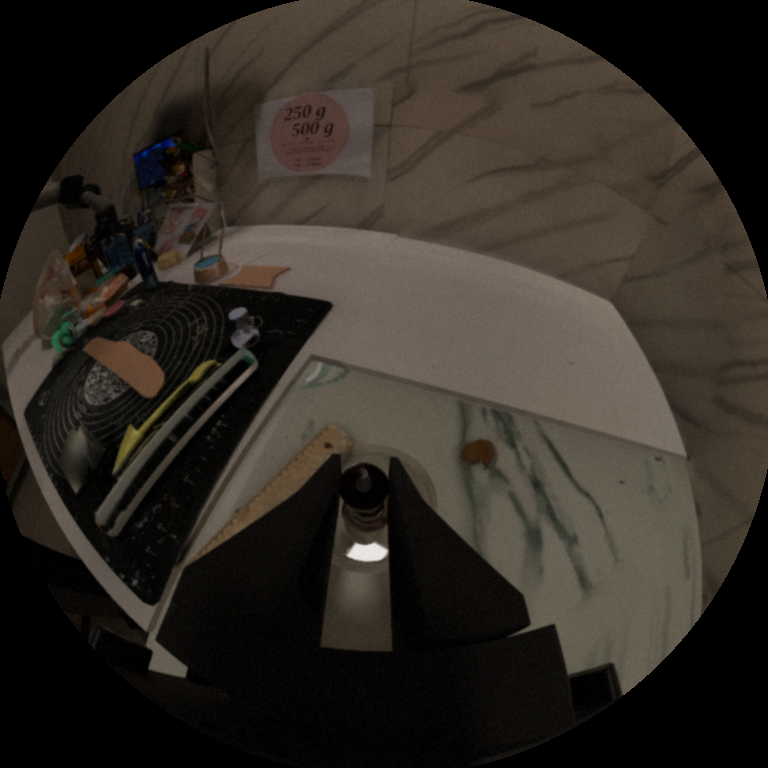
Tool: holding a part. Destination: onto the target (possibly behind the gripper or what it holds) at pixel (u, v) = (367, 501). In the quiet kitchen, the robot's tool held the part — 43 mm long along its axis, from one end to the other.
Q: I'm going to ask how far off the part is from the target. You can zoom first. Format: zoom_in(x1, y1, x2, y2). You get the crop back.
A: zoom_in(280, 390, 430, 540)
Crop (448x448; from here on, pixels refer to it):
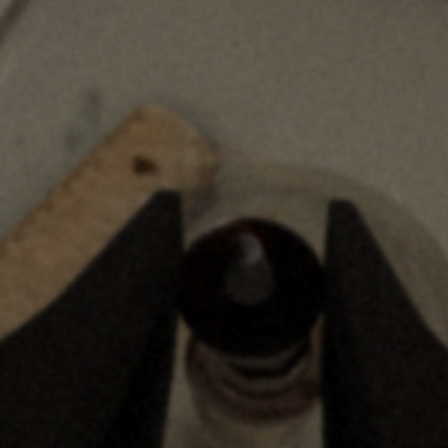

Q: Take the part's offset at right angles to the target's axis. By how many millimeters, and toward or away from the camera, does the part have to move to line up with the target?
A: 4.0 mm toward the camera.

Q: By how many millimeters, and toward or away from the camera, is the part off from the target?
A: 4.0 mm away from the camera.

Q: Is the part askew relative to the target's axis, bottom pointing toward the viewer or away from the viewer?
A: away

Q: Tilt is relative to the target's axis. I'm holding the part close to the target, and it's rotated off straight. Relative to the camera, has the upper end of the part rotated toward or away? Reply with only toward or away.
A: toward

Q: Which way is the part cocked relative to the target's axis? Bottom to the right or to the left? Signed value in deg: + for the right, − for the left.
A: +1

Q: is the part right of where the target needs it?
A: no

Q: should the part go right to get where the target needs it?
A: yes

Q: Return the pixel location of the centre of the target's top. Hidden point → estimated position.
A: (262, 332)

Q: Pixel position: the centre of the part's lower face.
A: (252, 299)

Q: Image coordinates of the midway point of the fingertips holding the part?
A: (254, 226)

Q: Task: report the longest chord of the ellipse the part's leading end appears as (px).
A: 135

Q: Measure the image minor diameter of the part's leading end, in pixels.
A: 128

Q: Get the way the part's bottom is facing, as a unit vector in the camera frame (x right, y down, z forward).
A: [-0.05, 0.50, 0.87]

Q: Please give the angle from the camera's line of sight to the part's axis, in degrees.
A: 7

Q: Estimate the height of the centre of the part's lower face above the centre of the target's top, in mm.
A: 4.1

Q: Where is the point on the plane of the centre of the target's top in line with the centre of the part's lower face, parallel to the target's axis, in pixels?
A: (251, 307)

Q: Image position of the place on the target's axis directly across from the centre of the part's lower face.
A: (263, 325)
